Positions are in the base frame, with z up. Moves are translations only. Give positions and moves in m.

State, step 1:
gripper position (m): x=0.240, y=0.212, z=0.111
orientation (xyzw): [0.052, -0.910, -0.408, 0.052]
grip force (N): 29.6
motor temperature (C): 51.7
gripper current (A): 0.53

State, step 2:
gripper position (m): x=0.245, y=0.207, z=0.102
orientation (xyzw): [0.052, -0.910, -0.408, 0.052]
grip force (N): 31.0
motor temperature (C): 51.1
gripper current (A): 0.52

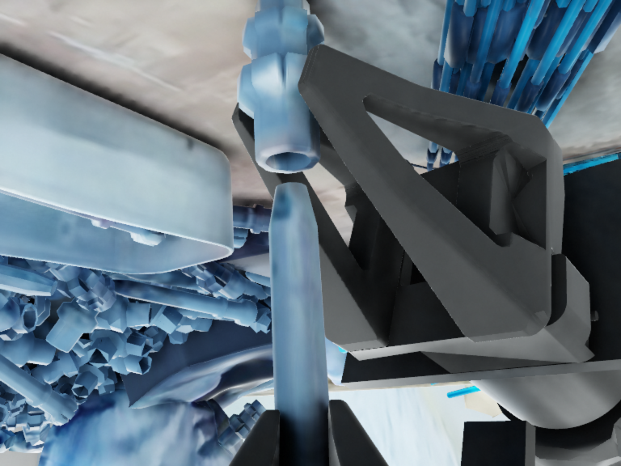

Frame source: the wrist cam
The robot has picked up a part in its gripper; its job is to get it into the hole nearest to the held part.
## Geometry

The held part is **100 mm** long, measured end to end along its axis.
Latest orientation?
[0.052, -0.910, -0.408, 0.052]
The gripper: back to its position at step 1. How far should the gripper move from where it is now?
x=-0.005, y=0.005, z=0.009
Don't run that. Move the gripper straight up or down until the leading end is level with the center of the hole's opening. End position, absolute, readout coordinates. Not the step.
x=0.245, y=0.207, z=0.093
